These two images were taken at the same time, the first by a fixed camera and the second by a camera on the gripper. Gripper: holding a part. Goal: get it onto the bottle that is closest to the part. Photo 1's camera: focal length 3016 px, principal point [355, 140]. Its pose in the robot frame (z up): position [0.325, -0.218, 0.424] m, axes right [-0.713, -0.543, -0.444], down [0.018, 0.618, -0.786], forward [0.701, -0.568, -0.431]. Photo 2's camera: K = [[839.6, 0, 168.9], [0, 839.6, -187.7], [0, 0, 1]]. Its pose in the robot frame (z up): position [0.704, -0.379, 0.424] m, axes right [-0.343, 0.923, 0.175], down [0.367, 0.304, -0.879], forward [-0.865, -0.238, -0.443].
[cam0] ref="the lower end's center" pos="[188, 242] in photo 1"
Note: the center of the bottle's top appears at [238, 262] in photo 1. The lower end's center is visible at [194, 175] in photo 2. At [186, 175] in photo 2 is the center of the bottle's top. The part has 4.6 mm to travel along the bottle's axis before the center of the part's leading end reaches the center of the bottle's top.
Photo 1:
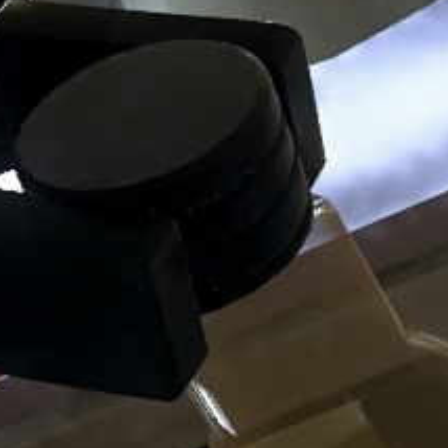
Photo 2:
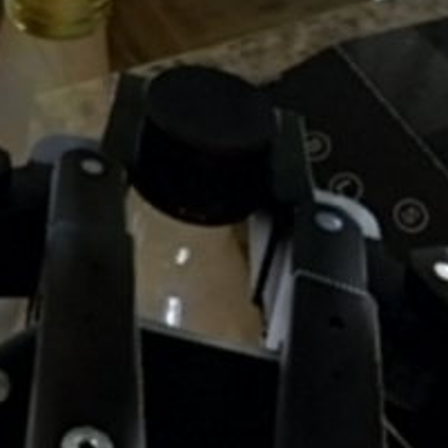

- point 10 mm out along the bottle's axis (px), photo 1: [196, 193]
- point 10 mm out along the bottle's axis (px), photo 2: [194, 143]
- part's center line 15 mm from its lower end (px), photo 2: [209, 115]
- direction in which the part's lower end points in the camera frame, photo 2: [-0.20, 0.95, 0.25]
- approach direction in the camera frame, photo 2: [-0.18, 0.88, 0.44]
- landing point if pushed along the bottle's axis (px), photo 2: [190, 190]
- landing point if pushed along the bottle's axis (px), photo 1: [207, 273]
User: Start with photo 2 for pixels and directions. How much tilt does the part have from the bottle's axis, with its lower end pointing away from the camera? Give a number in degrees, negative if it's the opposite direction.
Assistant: -12
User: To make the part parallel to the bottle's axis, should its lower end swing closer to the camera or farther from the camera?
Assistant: farther
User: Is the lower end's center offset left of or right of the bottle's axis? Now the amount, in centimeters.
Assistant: right, 0.17 cm
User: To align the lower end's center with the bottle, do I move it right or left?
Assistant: left
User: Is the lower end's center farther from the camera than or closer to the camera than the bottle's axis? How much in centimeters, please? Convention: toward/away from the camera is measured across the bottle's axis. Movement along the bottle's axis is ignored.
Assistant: closer, 0.35 cm
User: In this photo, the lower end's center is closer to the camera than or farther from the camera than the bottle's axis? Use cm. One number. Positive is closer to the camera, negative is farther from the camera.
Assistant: 0.35
